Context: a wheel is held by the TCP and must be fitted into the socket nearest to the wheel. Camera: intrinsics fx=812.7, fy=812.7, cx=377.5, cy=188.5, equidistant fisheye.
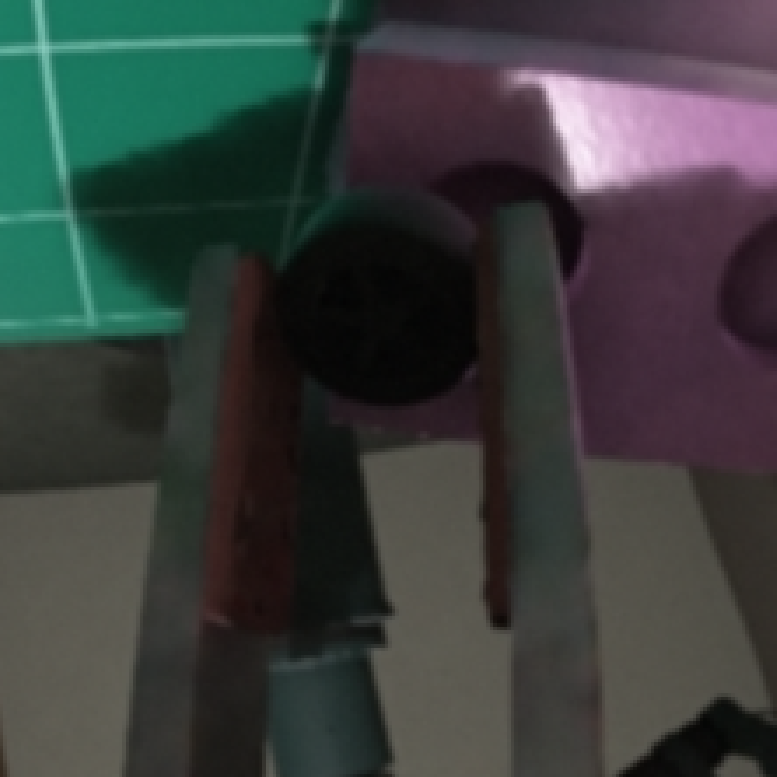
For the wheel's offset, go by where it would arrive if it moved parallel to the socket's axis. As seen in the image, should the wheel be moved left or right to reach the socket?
Right
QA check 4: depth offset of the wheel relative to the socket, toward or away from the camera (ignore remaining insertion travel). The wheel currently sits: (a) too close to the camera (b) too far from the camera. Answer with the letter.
a
